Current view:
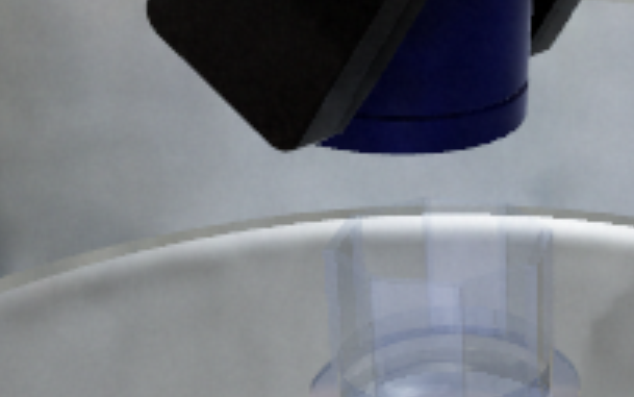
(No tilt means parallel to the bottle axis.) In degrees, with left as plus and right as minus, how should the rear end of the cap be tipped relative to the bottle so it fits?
+3°
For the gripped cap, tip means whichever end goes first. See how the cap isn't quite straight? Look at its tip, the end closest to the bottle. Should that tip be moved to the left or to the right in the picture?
Right
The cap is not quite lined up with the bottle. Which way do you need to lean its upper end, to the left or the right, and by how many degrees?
To the left, 3°
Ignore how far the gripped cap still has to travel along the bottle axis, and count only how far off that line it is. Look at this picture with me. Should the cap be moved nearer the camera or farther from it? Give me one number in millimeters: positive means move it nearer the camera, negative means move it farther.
+7.5 mm
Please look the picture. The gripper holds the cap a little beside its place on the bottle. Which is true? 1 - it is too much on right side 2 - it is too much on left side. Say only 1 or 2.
2
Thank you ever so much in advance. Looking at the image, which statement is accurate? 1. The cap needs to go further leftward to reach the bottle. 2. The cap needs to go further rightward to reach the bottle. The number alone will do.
2
